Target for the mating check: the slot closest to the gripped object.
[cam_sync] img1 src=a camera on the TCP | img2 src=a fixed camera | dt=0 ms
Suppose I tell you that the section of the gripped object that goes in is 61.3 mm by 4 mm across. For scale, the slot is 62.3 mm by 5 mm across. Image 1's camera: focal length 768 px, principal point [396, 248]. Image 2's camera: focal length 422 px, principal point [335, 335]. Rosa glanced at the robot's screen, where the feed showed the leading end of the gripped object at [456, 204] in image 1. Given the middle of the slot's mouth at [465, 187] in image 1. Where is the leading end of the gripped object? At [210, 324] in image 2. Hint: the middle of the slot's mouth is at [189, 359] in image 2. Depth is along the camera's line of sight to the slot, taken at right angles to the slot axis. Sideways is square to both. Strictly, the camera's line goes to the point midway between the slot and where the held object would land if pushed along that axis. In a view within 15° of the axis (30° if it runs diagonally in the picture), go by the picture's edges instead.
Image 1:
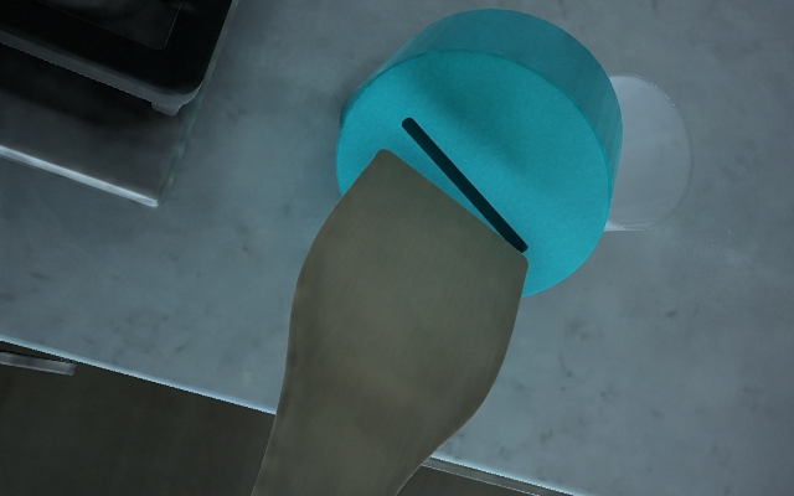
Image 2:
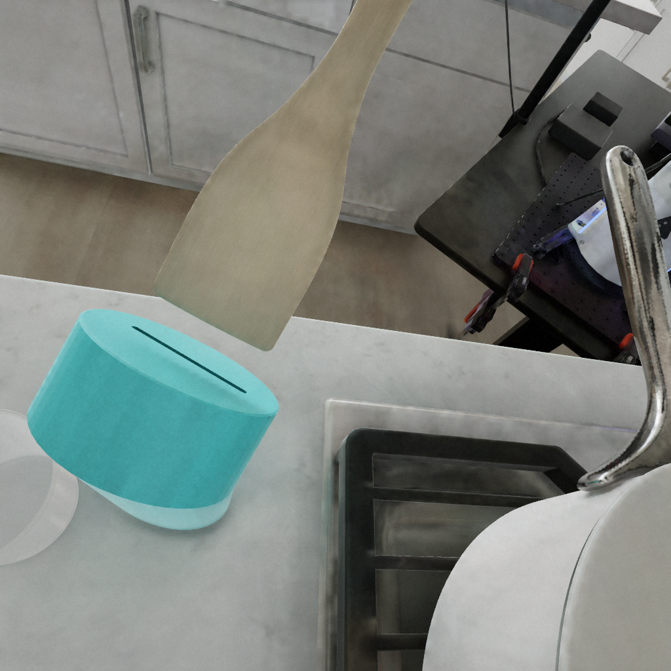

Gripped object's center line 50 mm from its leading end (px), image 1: [412, 296]
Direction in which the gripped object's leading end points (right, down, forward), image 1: [0.30, -0.54, 0.79]
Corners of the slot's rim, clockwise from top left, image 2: [129, 326], [135, 326], [247, 392], [245, 393]
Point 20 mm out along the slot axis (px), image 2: [210, 322]
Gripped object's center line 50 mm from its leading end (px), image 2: [262, 227]
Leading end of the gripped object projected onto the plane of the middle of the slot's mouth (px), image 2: [189, 362]
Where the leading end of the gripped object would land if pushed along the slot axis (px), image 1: [471, 176]
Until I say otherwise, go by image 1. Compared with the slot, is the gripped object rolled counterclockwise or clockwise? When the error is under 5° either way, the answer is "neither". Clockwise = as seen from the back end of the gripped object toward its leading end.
Counterclockwise
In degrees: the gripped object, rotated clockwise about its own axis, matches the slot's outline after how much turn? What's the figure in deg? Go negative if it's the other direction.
10
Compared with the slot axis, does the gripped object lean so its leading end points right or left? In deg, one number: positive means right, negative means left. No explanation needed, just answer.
-1
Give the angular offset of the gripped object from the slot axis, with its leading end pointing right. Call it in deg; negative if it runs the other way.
-1
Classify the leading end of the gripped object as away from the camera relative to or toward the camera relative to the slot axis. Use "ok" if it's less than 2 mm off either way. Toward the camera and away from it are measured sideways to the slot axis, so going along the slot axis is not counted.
Toward
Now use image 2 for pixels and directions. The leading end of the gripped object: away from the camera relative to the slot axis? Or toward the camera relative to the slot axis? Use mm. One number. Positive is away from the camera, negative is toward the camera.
-5
